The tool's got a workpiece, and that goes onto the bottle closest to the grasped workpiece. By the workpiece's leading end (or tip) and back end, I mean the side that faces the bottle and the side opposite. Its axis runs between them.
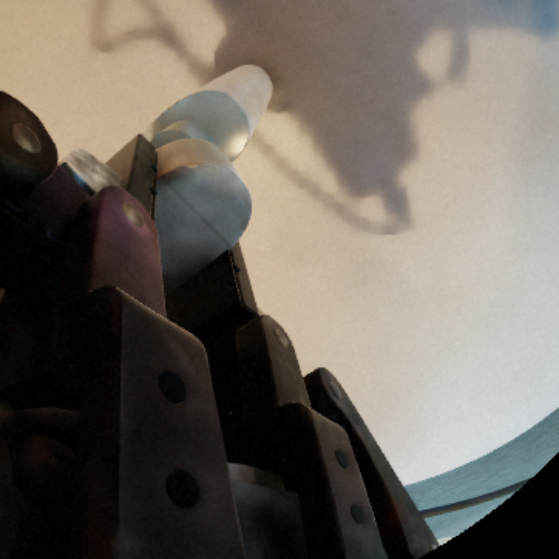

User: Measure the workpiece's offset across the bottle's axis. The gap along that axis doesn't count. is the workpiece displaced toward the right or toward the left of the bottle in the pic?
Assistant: toward the right
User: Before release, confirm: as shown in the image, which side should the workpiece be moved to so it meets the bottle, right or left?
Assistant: Left
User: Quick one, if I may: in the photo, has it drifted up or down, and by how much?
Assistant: Down, 9.1 mm
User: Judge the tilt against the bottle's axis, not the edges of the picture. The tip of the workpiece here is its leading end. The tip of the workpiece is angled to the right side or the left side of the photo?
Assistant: It is angled to the left side.
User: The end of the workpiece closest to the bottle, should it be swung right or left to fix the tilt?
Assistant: It should be swung right.
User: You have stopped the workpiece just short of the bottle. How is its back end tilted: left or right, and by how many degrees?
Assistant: Right, 22.5°
